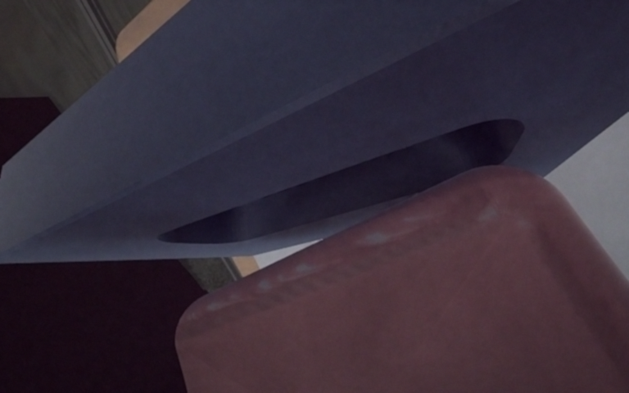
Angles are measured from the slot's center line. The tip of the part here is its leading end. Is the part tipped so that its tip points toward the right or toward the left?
Its tip points toward the left.
